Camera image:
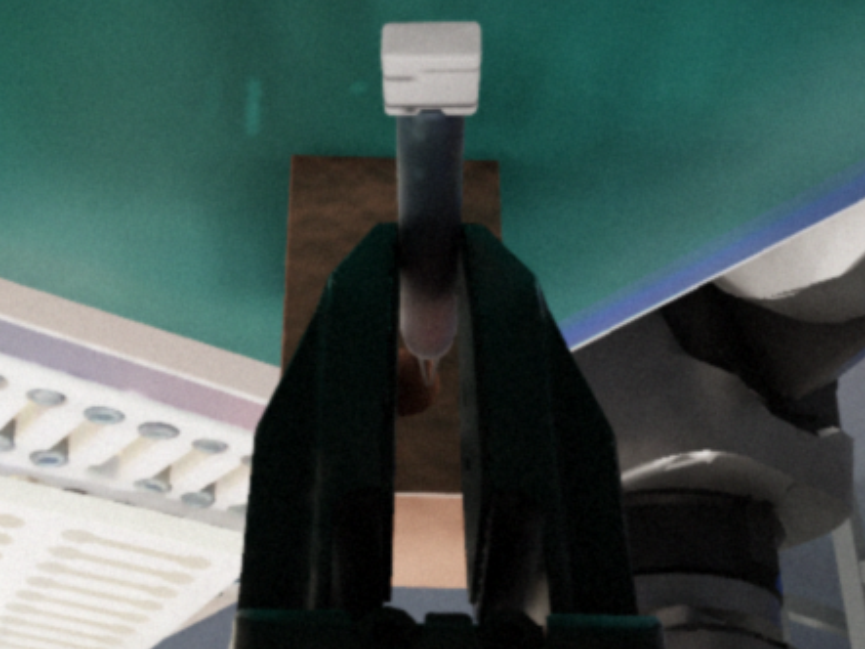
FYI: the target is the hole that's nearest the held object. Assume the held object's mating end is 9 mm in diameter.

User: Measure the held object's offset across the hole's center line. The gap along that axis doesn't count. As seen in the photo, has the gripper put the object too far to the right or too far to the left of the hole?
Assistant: It has put it too far to the right.

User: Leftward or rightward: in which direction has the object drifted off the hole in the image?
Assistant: Rightward

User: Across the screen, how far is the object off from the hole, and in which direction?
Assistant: 5 mm to the right

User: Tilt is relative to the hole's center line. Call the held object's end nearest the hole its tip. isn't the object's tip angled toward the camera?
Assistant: no

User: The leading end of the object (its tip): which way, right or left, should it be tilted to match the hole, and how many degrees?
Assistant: Left, 3°

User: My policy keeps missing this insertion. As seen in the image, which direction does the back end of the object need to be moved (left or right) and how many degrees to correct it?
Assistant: Right, 3 degrees

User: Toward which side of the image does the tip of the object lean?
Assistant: Right

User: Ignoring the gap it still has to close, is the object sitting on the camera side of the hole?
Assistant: Yes

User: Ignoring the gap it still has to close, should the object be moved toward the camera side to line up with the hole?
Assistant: No
